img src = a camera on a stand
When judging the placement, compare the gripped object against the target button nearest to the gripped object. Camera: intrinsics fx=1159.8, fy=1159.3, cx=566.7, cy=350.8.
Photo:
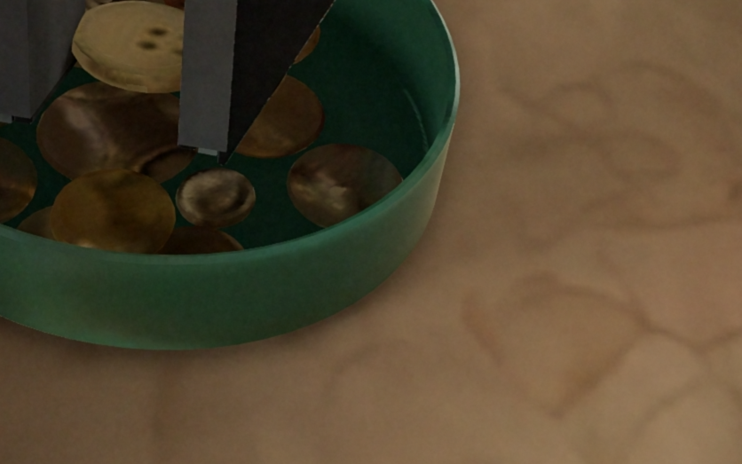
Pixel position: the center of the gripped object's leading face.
(146, 58)
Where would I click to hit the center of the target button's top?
(119, 128)
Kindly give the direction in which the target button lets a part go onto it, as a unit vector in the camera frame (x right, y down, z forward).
[-0.23, 0.59, 0.77]
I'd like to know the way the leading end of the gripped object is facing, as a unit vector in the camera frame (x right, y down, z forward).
[-0.23, 0.67, 0.71]
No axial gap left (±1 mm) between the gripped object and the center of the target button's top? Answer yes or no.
no
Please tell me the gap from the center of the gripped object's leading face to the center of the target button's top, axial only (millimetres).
10
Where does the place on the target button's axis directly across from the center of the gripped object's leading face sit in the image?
(114, 76)
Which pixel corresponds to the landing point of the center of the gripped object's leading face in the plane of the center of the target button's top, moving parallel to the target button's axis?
(150, 110)
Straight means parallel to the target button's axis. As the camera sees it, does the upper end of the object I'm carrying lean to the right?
Yes
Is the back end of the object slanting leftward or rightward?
It slants rightward.
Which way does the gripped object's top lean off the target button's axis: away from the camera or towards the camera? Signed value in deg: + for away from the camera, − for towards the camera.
+5.7
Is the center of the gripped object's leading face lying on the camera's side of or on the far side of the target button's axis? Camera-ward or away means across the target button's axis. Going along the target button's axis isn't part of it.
far side
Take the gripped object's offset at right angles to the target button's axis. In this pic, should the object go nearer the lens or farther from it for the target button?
Nearer
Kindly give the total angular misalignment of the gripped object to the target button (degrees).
5.9
